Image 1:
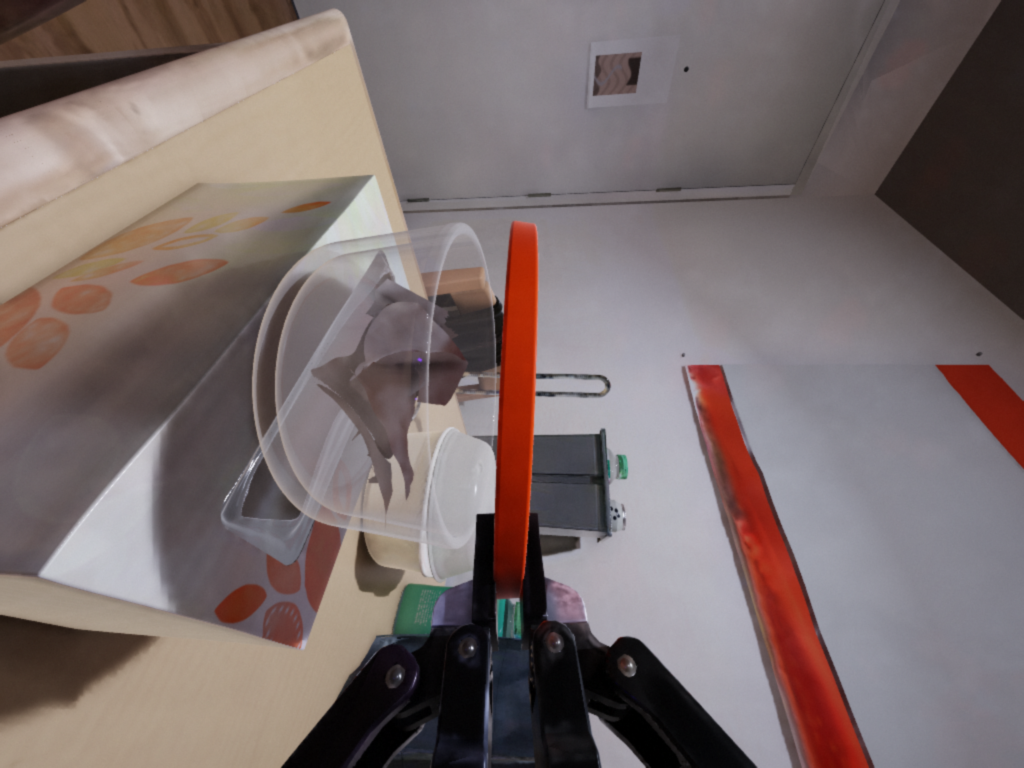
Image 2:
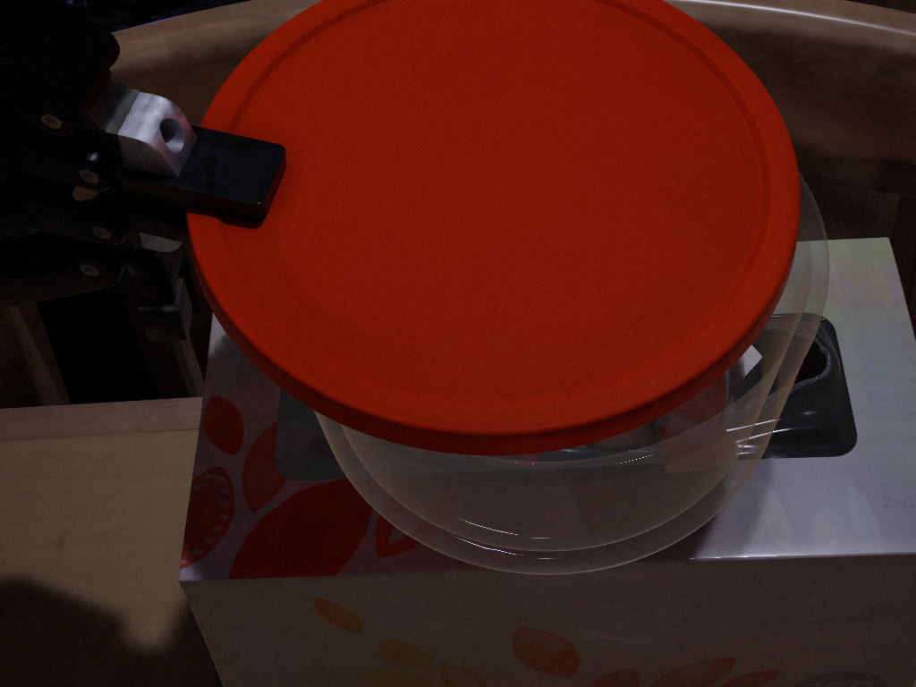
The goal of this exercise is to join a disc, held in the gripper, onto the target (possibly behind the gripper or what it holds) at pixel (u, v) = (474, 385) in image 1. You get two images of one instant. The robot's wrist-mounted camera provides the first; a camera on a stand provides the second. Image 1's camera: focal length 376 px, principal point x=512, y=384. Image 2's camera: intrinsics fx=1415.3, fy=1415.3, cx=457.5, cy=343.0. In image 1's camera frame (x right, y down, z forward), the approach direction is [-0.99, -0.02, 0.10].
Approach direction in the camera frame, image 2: [0.06, 0.62, 0.78]

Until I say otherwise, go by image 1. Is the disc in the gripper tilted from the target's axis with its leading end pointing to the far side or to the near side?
Near side
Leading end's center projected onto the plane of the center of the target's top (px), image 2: x=494, y=235
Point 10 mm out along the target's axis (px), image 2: x=544, y=214
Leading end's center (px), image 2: x=491, y=191
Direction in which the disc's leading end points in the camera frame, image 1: [-1.00, -0.04, 0.01]
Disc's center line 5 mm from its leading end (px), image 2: x=491, y=179
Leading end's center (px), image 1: x=505, y=404

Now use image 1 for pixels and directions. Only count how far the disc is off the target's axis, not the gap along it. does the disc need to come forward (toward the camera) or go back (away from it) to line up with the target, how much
back, 10.6 mm

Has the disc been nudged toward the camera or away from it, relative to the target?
Toward it
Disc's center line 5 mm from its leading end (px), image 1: x=516, y=405
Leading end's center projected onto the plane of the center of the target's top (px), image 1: x=470, y=403
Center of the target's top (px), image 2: x=544, y=240

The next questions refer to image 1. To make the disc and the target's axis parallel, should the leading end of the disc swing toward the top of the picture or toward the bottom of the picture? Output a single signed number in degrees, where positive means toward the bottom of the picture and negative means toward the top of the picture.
1
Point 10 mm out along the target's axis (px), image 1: x=494, y=386

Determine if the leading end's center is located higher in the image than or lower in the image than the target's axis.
Lower

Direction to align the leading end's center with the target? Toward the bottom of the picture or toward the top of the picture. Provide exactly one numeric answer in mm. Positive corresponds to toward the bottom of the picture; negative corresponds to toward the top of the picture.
-8.9
